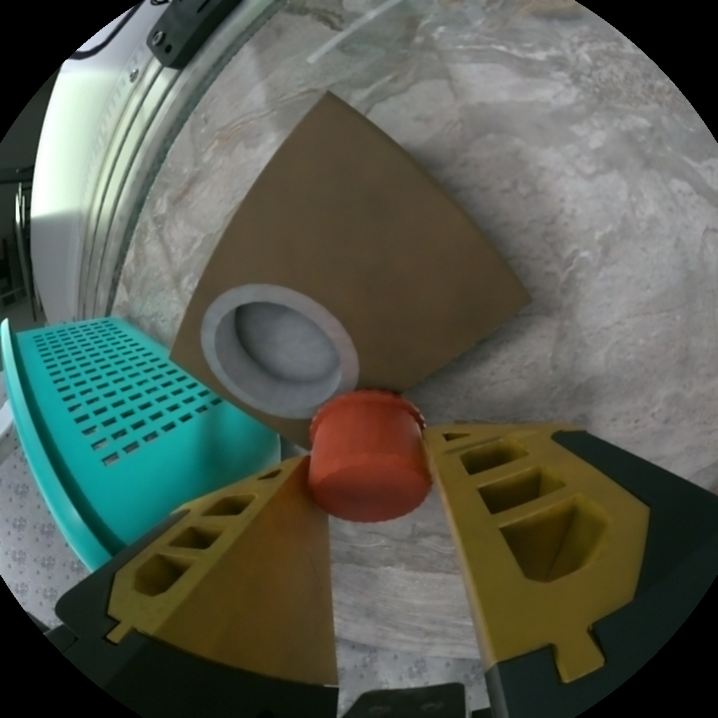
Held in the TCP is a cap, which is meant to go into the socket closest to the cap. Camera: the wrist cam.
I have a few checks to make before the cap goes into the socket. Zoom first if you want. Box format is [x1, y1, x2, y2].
[160, 140, 570, 550]
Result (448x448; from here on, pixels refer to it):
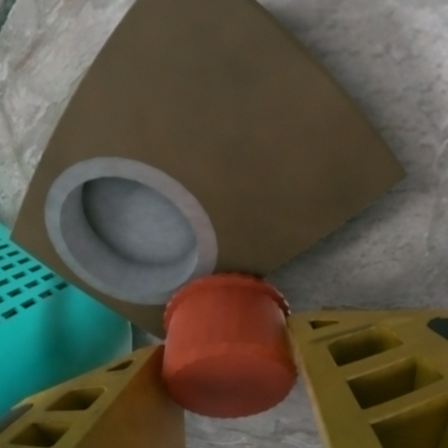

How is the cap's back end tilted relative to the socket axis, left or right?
right

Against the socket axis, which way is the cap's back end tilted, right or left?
right

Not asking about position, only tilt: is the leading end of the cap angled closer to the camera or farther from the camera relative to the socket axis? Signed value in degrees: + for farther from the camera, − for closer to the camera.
+10

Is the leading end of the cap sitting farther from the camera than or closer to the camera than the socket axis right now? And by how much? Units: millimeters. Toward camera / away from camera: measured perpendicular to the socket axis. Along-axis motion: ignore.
13 mm farther

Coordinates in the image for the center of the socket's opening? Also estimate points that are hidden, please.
[124, 243]

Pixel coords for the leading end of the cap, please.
[227, 322]

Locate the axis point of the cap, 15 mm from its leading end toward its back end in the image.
[229, 369]

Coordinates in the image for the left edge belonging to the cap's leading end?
[164, 310]

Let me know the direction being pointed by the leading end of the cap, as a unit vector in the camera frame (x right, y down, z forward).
[-0.01, -0.51, 0.86]

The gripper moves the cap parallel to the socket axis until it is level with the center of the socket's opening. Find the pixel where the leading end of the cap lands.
[228, 310]

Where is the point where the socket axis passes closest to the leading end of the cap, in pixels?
[118, 255]

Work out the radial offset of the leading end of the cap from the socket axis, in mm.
33
